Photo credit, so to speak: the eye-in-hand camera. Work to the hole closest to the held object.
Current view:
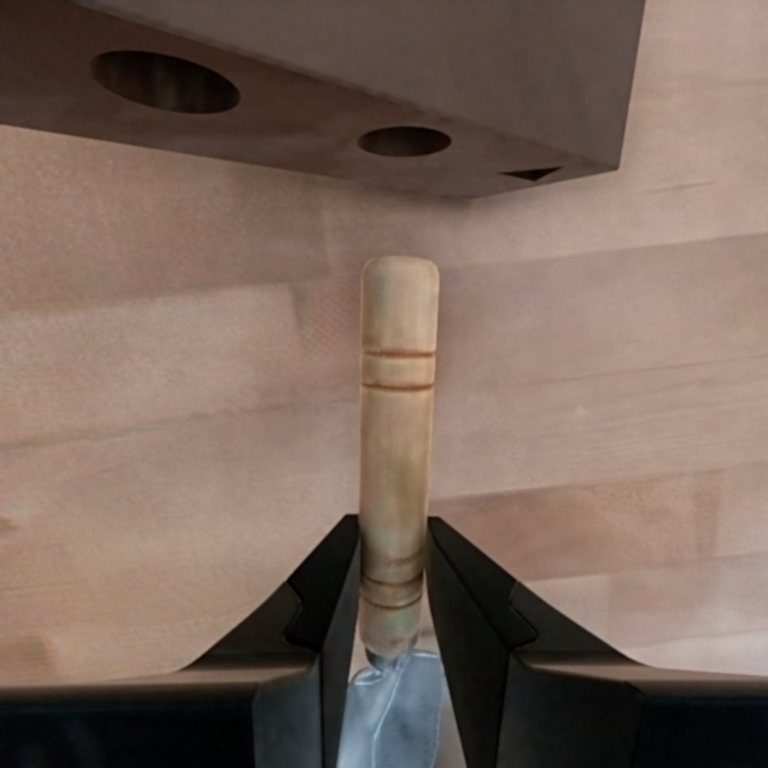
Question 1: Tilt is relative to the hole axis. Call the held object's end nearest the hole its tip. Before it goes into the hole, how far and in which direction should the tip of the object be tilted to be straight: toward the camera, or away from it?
5° toward the camera

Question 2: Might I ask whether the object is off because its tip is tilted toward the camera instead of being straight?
No

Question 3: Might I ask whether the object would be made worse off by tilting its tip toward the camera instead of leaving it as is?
No

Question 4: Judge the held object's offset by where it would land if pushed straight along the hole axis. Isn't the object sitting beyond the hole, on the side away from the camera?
Yes

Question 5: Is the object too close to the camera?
No.

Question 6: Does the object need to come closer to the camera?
Yes.
